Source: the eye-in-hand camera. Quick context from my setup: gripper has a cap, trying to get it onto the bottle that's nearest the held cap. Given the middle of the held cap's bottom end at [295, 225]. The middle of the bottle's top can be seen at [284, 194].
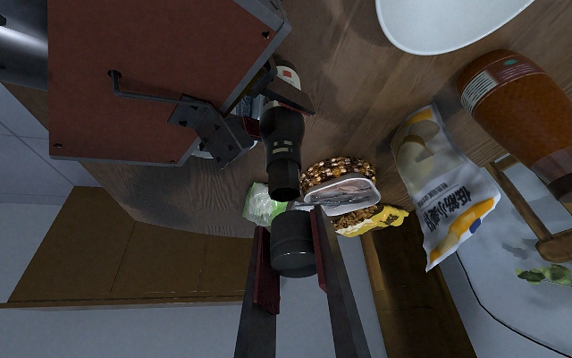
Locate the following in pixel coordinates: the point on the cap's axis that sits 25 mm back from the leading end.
[297, 263]
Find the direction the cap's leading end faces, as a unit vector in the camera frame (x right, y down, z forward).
[-0.02, -0.67, 0.74]
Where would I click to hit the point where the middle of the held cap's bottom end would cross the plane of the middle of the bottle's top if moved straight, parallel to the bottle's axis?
[292, 184]
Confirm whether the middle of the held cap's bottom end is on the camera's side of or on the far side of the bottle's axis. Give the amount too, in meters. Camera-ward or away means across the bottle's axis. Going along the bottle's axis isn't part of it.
camera's side, 0.0147 m
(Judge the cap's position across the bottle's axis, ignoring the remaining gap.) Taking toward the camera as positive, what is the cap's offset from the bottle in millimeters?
14.7 mm
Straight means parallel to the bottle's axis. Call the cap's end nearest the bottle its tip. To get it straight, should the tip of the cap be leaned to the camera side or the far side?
Lean it 15° to the camera side.
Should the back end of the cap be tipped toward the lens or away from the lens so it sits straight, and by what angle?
Away from the lens, 15°
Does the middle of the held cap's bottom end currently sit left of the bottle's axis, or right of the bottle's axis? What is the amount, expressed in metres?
right, 0.0062 m
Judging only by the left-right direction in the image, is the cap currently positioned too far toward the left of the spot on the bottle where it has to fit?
No
